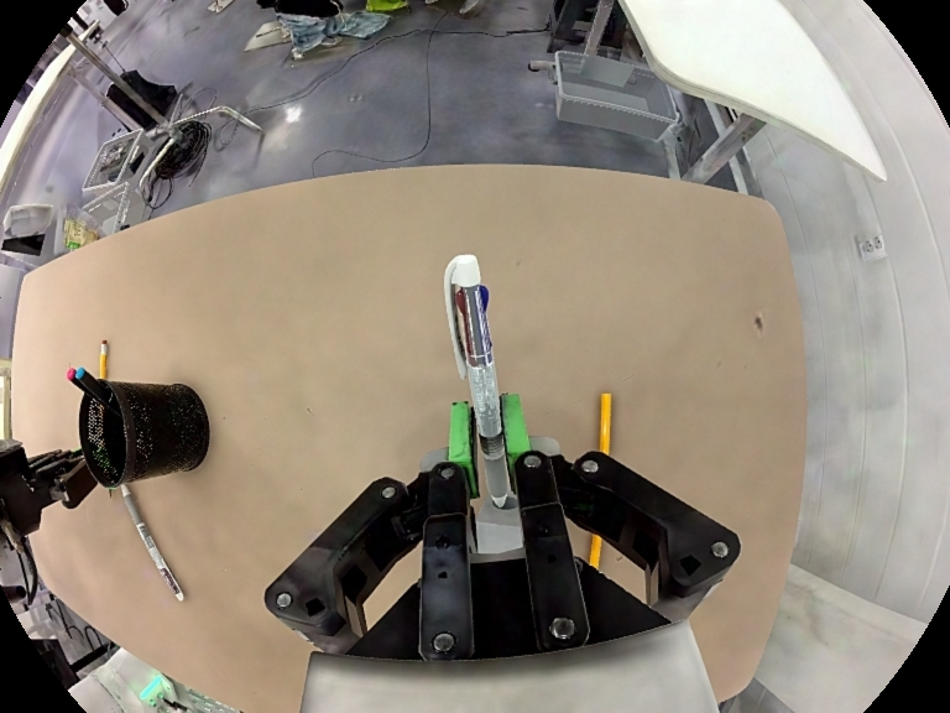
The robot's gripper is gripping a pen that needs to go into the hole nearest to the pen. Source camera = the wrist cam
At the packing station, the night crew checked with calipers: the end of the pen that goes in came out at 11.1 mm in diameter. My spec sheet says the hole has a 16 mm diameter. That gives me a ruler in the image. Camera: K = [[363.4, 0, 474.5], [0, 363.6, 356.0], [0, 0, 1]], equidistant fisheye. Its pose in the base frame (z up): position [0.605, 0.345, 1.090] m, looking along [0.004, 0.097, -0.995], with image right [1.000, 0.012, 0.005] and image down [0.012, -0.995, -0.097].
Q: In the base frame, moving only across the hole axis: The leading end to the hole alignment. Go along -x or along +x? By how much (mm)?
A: +x, 4 mm

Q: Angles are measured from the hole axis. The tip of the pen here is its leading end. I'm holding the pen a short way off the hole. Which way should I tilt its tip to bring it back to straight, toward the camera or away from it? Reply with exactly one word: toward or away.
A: toward

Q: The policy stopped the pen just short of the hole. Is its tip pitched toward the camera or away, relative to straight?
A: Its tip is pitched away from the camera.

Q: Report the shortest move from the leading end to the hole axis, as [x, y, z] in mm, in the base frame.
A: [3.5, 1.4, -6.4]

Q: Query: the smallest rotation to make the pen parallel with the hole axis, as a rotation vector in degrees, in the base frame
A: [-29, 2, -8]

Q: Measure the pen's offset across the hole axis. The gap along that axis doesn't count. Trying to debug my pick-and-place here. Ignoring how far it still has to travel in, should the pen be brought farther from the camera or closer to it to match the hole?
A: Farther

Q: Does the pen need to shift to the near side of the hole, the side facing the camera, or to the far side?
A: far

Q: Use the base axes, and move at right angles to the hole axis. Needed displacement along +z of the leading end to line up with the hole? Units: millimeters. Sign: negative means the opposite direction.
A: -6

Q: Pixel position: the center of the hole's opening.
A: [505, 502]

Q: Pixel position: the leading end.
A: [500, 504]

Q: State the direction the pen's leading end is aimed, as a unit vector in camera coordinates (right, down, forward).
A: [0.12, 0.80, 0.59]

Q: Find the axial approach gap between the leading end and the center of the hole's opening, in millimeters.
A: 2 mm

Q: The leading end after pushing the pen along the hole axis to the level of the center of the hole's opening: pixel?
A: [500, 508]

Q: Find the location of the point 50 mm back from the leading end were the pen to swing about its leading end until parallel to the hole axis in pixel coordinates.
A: [503, 422]
